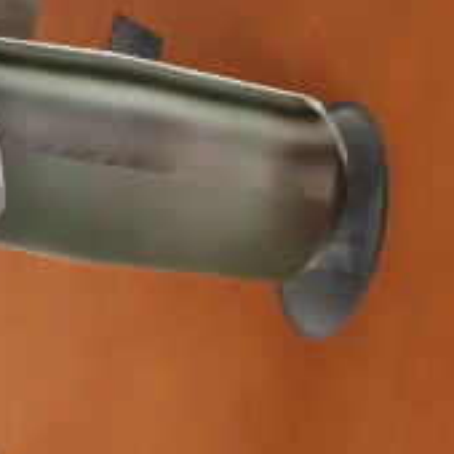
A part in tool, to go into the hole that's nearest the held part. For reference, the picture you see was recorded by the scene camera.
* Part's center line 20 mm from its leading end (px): [137, 165]
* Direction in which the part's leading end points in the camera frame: [0.87, 0.15, 0.47]
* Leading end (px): [317, 194]

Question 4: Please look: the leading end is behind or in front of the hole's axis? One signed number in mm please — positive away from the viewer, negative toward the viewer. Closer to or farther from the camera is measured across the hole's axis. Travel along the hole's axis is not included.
-2

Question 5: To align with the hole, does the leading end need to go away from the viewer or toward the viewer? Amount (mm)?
2 mm away
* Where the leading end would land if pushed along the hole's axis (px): [340, 198]
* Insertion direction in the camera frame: [0.86, 0.15, 0.49]
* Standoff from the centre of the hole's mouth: 3 mm
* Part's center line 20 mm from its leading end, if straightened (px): [139, 164]

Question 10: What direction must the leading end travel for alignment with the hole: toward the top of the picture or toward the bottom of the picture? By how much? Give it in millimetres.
2 mm down

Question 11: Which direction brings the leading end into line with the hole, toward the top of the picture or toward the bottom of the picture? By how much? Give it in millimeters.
2 mm down

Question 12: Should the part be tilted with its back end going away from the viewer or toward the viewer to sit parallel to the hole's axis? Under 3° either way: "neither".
neither

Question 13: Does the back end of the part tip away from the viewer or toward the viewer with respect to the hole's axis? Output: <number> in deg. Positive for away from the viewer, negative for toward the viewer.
1
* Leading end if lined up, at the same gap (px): [305, 216]
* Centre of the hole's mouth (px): [328, 220]
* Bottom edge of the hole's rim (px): [310, 331]
